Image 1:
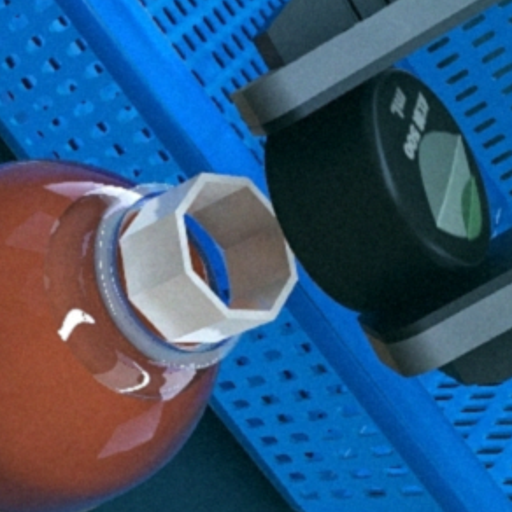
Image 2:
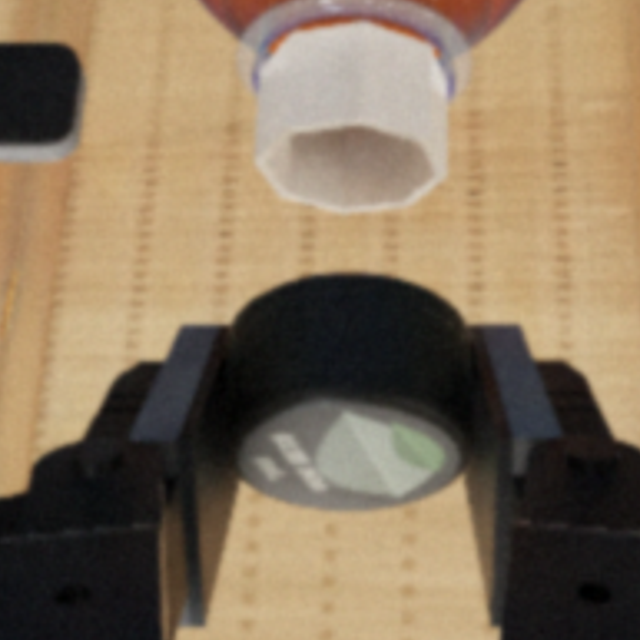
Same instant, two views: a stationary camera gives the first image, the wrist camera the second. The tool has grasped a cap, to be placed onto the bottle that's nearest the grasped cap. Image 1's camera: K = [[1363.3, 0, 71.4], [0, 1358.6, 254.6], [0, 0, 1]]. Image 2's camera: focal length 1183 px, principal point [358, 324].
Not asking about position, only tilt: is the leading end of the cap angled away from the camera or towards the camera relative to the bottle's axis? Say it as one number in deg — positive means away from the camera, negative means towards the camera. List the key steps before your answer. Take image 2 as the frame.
If it were straight, the cap would be seen about 69° from end-on
It's seen about 57° from end-on
Its back end leans 69 - 57 = 12° towards the camera, so its leading end points away from the camera
Final answer: 12
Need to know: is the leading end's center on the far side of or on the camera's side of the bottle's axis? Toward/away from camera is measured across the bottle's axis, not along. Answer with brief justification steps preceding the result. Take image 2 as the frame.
Image 2: leading end at [349, 342], bottle at [352, 170]
Image 1: leading end at [329, 211], bottle at [238, 246]
Let g be the gap along the axis, d the offset away from image 2's camera, and s the offset to the right in image 2
s ≈ 0.3 mm
In image 2 it looks 21.6 mm out along the axis: 0.87 g + 0.49 d = 21.6
In image 1 it looks 13.6 mm out along the axis: 0.73 g - 0.68 d + 0.08 s = 13.6
Solving: g = 22.5 mm, d = 4.2 mm
Final answer: far side
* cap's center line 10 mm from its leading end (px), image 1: [390, 184]
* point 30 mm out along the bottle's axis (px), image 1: [382, 181]
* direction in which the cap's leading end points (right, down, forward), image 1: [-0.71, 0.35, 0.61]
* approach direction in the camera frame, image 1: [-0.57, 0.30, 0.76]
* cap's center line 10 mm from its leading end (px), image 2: [349, 410]
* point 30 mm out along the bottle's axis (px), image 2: [345, 387]
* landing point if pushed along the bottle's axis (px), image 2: [353, 184]
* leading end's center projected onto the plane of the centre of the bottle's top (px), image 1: [223, 258]
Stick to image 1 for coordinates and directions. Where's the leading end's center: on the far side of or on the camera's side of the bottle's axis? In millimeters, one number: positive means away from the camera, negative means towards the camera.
-4.0
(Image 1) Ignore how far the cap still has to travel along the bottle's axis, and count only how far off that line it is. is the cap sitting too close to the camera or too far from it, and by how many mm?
too close to the camera, 4.0 mm
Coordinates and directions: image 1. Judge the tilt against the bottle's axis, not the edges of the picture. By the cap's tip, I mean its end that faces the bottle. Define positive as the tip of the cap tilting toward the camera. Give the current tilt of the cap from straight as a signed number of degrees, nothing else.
12
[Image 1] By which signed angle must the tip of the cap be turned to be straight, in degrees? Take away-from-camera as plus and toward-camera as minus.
+12°
